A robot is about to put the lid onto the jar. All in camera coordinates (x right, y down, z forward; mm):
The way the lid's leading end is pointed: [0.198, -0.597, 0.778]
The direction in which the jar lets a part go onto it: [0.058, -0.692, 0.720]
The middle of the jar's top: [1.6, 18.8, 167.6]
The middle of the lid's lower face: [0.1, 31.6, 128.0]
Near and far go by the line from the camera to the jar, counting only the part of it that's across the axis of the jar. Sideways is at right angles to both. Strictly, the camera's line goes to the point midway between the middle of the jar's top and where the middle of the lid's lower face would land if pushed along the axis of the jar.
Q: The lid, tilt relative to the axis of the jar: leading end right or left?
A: Right
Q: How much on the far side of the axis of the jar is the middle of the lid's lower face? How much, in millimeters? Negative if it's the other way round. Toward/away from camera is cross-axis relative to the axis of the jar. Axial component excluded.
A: -18.2
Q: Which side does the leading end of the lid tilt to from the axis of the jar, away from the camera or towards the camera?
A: Away
